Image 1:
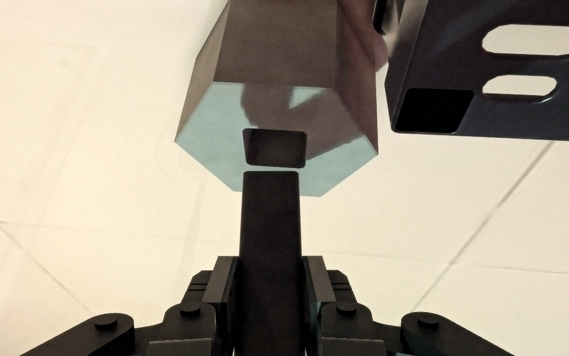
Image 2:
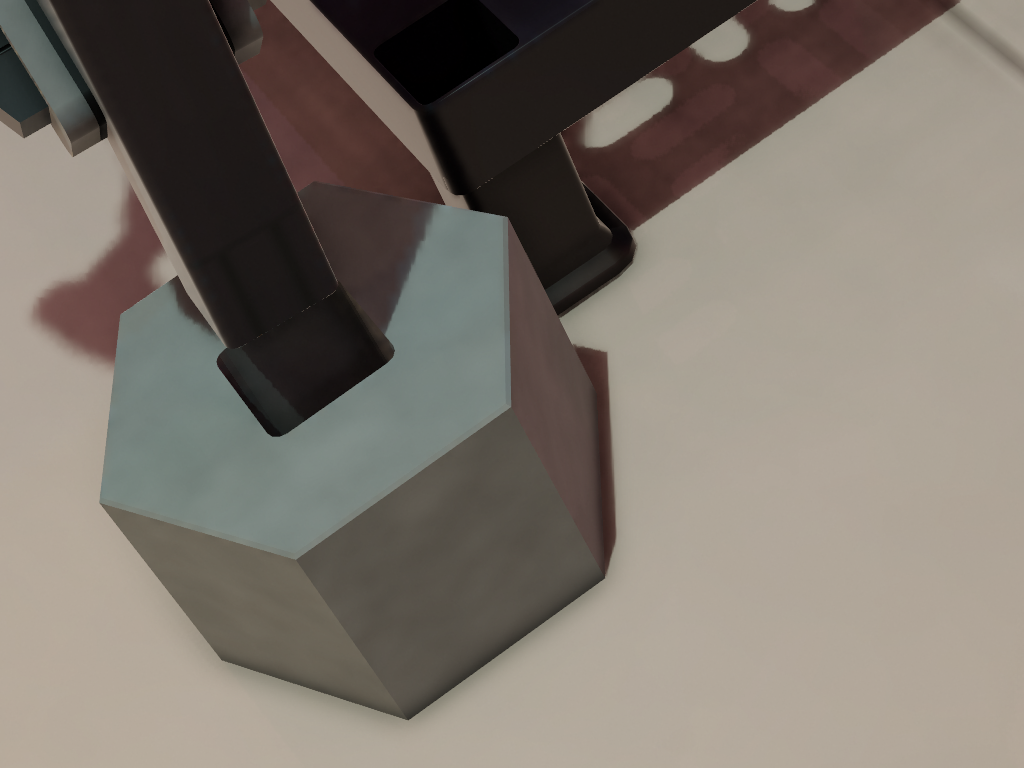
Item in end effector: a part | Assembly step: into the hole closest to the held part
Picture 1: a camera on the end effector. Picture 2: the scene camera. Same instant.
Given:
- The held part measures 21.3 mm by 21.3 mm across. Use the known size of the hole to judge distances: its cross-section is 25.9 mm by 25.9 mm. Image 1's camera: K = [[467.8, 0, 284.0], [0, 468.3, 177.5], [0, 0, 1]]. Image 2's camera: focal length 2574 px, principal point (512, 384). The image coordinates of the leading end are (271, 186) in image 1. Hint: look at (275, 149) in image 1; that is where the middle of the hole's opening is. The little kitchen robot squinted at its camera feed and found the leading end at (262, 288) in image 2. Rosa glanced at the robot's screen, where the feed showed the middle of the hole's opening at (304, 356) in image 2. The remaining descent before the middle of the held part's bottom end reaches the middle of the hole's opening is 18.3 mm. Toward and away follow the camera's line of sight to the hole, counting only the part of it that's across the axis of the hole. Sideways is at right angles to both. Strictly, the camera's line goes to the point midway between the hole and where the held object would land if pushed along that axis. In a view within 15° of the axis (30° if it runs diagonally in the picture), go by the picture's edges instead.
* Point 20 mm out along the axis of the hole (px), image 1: (270, 190)
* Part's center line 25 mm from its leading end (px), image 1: (270, 243)
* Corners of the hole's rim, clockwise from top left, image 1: (241, 127), (307, 131), (305, 168), (246, 165)
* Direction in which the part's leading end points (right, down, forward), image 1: [-0.01, -0.81, 0.59]
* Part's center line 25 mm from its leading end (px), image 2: (208, 177)
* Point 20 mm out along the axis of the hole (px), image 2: (257, 282)
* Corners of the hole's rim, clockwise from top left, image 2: (211, 358), (333, 273), (400, 353), (274, 442)
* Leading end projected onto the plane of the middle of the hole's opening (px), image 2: (304, 356)
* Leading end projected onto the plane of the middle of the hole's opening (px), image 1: (275, 149)

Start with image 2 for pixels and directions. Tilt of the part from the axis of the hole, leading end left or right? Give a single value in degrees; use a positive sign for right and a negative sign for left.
-4.9

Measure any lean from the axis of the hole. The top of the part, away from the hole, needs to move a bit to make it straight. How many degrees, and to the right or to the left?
4.9° to the left

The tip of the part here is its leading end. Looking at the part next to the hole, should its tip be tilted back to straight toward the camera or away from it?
Its tip should be tilted back away from the camera.

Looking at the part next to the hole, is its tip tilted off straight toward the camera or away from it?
Its tip is tilted off toward the camera.

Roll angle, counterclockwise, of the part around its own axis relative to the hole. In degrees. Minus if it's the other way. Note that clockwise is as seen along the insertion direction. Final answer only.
-1.1

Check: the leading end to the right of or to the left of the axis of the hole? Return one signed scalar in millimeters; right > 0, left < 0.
+0.1

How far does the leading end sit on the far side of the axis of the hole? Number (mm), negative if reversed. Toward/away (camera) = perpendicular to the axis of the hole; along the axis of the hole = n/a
-0.1
